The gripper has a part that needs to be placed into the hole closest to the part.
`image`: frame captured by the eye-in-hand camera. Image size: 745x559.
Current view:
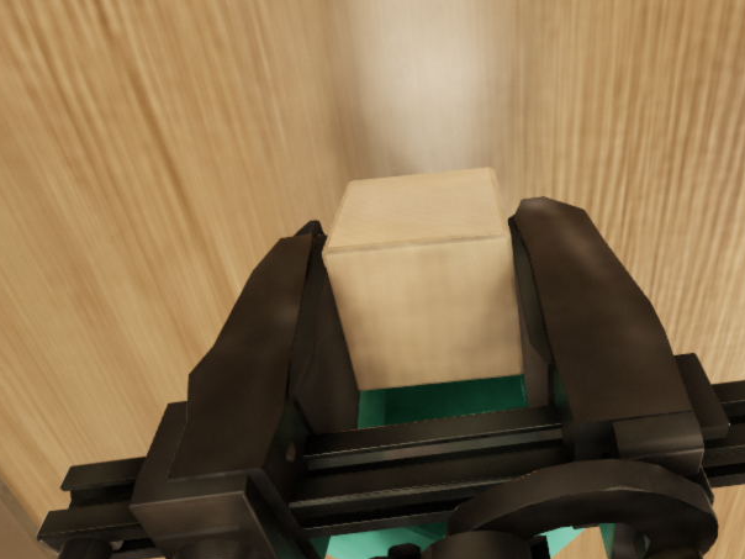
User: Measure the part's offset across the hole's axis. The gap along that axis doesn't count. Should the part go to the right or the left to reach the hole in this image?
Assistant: The left
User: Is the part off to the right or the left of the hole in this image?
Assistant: The right
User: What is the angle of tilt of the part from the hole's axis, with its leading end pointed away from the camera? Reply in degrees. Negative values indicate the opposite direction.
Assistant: -6
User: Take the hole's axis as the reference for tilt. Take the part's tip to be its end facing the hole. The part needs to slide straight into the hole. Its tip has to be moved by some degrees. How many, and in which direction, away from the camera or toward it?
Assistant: 6 degrees, away from the camera.
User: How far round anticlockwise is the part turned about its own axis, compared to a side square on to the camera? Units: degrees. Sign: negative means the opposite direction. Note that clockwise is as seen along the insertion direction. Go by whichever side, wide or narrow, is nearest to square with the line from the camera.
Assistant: -6
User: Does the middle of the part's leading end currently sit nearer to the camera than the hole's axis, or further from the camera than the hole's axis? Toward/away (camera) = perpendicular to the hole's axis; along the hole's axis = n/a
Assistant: Further
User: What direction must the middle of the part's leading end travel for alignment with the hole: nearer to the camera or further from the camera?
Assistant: Nearer
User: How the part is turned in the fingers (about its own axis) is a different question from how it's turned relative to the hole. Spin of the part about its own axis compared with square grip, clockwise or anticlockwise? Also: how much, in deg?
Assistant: Clockwise, 1°
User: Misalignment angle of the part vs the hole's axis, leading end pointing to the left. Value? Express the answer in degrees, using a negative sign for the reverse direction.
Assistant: 6
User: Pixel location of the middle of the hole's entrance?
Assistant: x=437, y=358
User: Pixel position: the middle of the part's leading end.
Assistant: x=441, y=335
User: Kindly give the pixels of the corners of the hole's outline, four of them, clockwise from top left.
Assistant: x=367, y=321, x=505, y=296, x=525, y=404, x=353, y=433
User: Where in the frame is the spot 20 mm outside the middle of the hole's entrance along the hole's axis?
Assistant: x=415, y=282
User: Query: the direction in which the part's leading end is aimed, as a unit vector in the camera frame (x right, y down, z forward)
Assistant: [0.11, 0.91, 0.41]
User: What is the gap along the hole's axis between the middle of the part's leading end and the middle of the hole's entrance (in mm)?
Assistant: 4.3 mm
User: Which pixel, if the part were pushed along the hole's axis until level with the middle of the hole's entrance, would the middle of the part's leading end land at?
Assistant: x=445, y=350
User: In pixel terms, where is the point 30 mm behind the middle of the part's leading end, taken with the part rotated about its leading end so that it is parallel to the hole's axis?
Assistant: x=406, y=211
